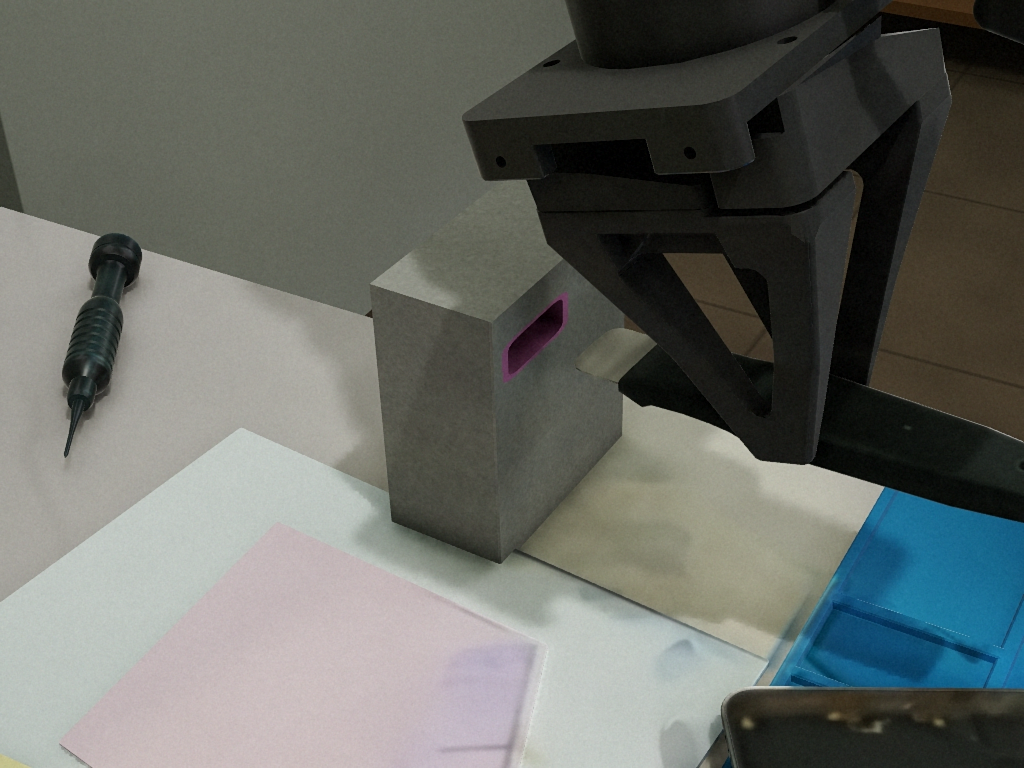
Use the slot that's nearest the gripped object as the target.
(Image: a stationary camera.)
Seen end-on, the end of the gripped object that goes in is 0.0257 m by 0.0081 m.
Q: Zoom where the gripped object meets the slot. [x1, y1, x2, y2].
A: [394, 138, 1024, 768]
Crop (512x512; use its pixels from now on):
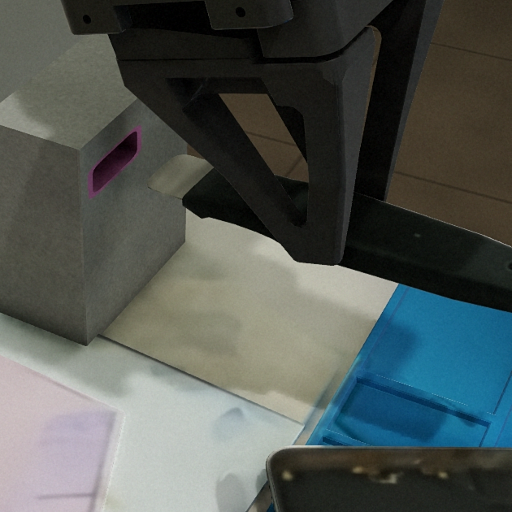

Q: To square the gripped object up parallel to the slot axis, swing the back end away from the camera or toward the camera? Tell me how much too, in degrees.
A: away, 6°

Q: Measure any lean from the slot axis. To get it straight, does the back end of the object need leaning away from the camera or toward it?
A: Away from the camera

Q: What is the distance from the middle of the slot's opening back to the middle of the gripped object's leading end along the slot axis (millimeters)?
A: 15.3 mm

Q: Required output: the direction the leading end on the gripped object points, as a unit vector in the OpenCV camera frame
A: [-0.80, -0.28, 0.53]

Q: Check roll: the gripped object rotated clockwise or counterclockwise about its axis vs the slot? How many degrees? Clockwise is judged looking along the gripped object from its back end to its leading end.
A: counterclockwise, 2°

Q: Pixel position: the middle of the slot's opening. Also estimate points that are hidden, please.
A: (115, 161)

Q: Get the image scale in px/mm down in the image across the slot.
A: 3.1

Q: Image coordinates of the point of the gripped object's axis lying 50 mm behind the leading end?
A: (300, 213)

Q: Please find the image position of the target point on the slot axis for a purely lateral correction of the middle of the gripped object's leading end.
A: (157, 174)

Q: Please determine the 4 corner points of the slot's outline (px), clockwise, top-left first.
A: (92, 169), (137, 127), (137, 153), (93, 195)

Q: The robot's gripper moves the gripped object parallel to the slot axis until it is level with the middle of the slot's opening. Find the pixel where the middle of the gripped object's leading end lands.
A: (118, 155)

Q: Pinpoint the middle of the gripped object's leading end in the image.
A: (159, 168)
